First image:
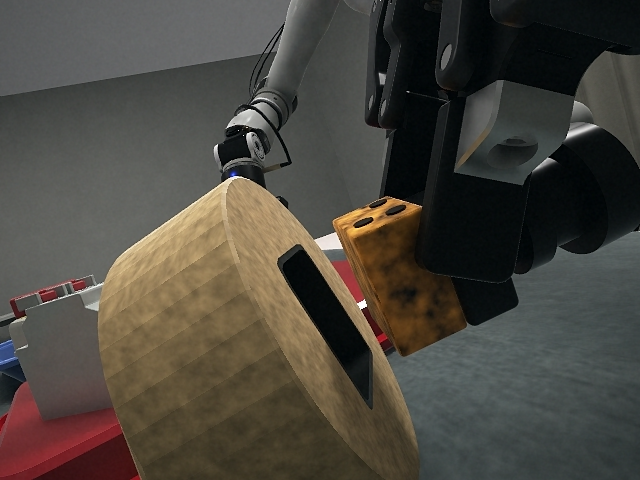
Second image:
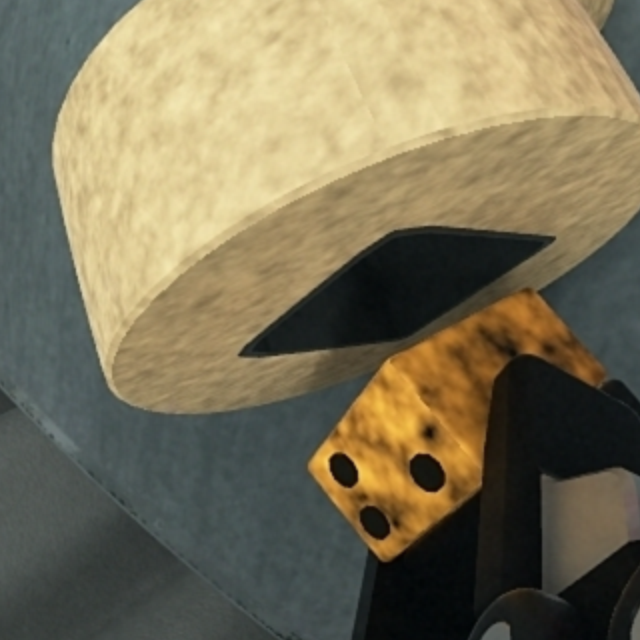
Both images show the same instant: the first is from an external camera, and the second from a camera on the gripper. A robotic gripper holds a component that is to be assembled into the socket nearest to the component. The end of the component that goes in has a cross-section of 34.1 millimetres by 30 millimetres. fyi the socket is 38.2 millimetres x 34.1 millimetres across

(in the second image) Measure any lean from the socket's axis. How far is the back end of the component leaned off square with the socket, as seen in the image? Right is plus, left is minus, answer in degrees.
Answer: 16°
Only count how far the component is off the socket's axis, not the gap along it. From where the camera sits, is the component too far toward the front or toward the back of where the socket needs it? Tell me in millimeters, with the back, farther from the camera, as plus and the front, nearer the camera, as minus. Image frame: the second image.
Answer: -2 mm
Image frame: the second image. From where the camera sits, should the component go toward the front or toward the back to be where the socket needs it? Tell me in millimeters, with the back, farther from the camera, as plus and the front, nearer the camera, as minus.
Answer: +2 mm
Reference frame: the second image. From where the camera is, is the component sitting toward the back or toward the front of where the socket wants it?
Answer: front
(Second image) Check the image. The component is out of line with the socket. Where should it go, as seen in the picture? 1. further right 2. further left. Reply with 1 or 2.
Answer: 1
